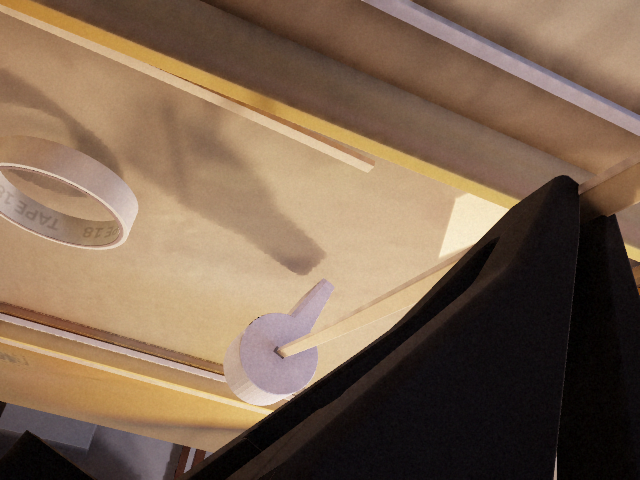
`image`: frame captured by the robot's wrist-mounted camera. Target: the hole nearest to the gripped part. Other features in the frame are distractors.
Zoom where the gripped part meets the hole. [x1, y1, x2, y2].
[210, 300, 310, 400]
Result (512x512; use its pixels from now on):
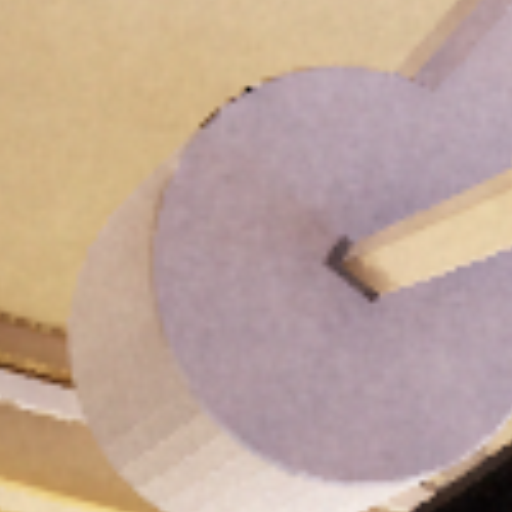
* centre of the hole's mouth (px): (358, 269)
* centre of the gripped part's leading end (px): (369, 268)
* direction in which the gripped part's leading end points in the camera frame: [-0.26, 0.28, 0.92]
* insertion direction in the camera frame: [-0.38, 0.40, 0.83]
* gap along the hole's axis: 3.1 mm
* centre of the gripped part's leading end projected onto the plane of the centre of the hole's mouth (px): (359, 274)
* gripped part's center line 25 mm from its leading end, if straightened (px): (448, 211)
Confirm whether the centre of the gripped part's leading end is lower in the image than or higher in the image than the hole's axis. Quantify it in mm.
0.6 mm lower
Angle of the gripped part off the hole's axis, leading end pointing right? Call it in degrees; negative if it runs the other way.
7
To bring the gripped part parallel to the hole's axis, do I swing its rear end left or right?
right
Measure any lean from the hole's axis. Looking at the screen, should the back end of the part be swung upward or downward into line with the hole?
upward
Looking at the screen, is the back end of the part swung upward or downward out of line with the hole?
downward
